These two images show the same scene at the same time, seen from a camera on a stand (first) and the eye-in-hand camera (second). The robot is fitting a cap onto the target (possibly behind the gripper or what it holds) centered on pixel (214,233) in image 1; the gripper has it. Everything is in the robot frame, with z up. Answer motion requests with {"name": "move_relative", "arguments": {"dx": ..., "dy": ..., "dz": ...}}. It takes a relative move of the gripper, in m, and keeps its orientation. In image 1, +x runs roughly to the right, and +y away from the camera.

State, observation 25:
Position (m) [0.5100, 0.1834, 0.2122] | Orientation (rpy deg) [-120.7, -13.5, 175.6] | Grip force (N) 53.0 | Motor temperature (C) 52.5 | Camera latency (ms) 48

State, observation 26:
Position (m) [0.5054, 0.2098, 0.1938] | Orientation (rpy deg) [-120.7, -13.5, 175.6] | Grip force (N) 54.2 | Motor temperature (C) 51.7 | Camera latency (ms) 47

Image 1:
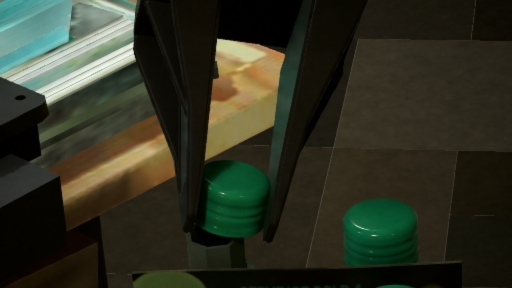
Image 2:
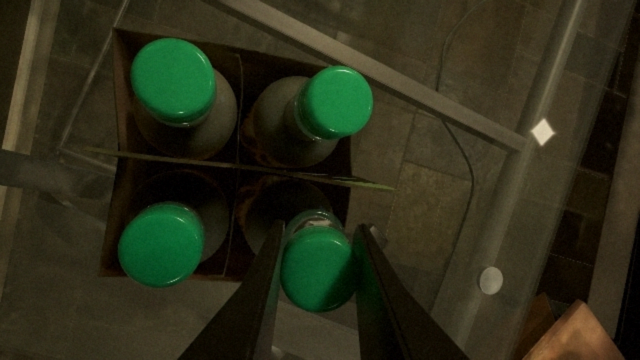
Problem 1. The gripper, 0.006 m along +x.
{"name": "move_relative", "arguments": {"dx": 0.0060, "dy": 0.0000, "dz": 0.0000}}

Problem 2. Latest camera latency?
47 ms
